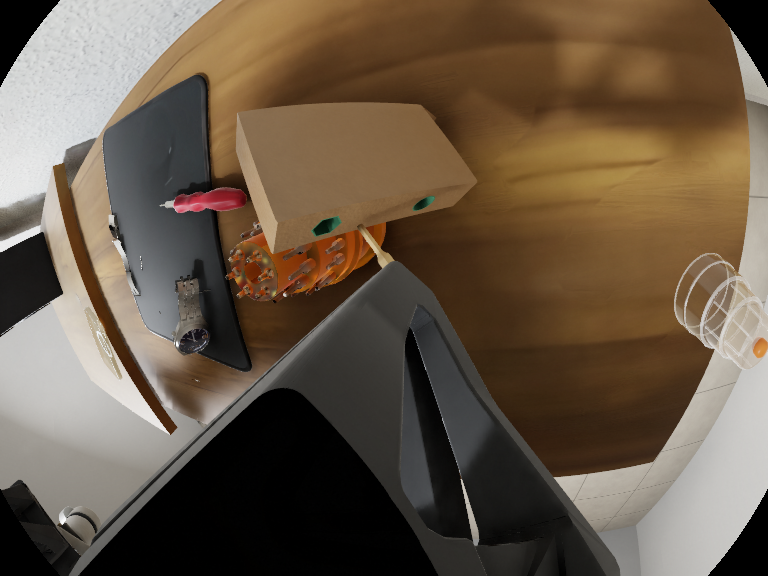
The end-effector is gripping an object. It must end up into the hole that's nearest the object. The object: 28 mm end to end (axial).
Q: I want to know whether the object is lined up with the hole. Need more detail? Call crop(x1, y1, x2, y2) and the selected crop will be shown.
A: crop(300, 180, 430, 310)
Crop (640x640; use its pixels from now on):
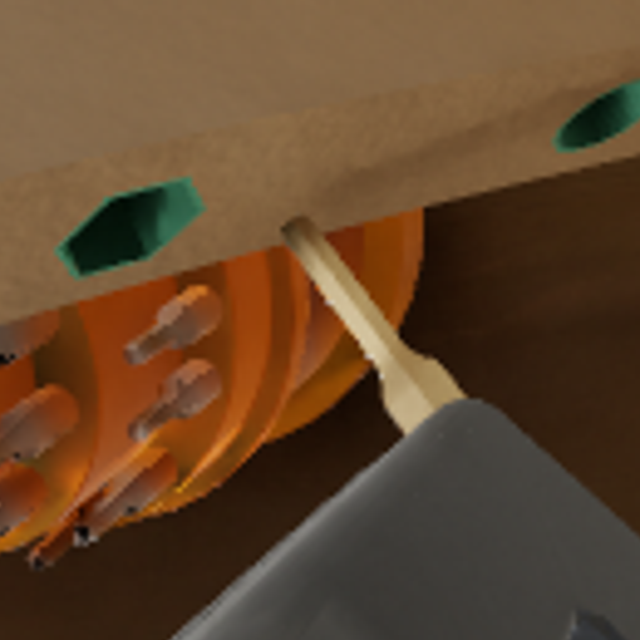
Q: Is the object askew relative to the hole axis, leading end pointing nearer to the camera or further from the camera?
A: Nearer
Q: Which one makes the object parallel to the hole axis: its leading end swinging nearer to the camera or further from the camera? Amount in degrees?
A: 9 degrees further
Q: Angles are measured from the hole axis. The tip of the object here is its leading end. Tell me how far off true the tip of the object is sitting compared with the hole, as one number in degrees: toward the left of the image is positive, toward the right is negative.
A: 9°
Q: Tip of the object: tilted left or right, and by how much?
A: Left by 9°
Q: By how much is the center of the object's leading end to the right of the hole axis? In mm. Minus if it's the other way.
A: 7.4
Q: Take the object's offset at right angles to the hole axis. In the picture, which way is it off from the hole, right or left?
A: right
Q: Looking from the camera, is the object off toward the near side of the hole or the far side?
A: Far side
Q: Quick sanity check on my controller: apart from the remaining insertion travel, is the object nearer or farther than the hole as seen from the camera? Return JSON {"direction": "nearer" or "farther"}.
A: {"direction": "farther"}
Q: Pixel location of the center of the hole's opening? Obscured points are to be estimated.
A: [130, 229]
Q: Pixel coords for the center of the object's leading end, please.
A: [288, 218]
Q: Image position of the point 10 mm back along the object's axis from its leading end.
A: [399, 369]
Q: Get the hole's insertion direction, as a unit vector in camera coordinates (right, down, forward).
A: [-0.45, -0.88, 0.16]
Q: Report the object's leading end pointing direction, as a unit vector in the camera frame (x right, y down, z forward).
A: [-0.59, -0.81, 0.00]
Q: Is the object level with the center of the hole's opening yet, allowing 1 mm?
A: Yes
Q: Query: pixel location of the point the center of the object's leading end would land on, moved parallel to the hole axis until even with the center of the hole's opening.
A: [284, 210]
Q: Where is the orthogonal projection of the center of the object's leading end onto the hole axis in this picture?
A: [134, 238]
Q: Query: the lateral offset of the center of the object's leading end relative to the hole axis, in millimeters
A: 10.0
